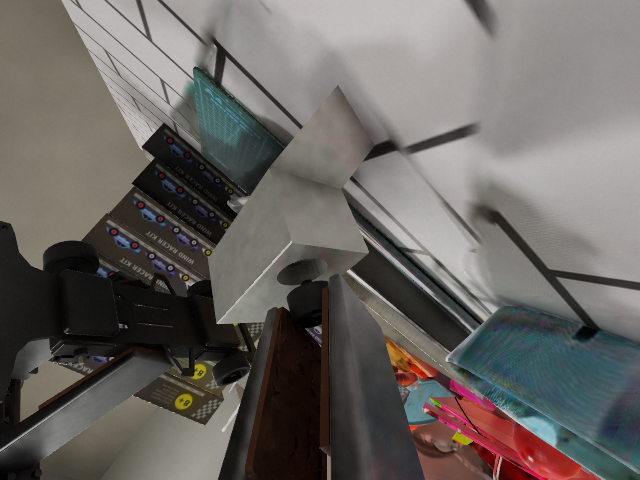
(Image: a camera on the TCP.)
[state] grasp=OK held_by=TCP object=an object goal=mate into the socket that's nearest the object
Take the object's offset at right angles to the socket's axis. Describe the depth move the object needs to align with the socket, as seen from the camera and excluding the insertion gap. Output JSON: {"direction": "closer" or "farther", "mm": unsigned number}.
{"direction": "closer", "mm": 2.6}
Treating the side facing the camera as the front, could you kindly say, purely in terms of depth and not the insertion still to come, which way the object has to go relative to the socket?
Toward the front
